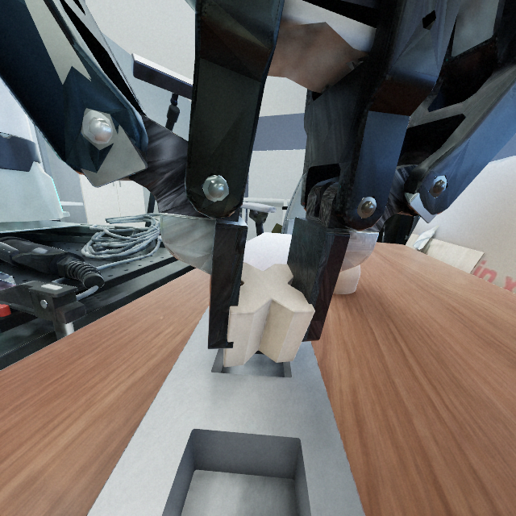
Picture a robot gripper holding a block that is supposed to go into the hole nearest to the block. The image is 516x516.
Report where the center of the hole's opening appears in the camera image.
(253, 346)
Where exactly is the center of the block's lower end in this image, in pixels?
(254, 334)
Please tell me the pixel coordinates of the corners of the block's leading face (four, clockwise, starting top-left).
(222, 310), (277, 310), (294, 362), (223, 367)
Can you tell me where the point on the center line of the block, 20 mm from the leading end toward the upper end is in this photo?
(264, 294)
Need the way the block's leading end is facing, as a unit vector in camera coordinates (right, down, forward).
[-0.16, 0.84, 0.51]
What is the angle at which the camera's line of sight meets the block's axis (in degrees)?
38°
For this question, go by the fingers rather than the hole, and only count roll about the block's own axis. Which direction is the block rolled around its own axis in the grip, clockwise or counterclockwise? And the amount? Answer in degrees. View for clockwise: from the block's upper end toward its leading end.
clockwise, 1°
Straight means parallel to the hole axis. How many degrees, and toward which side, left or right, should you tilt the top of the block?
7 degrees, left
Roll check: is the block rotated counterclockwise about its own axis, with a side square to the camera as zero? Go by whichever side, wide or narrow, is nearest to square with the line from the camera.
yes
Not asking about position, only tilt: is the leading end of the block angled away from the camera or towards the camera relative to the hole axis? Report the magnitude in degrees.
away, 15°
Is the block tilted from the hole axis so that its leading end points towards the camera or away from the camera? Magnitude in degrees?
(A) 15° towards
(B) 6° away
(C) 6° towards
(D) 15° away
D
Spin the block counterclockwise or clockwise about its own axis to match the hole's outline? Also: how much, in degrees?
clockwise, 14°
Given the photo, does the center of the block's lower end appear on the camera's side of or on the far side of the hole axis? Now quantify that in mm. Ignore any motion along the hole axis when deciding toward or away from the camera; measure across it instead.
far side, 0.4 mm
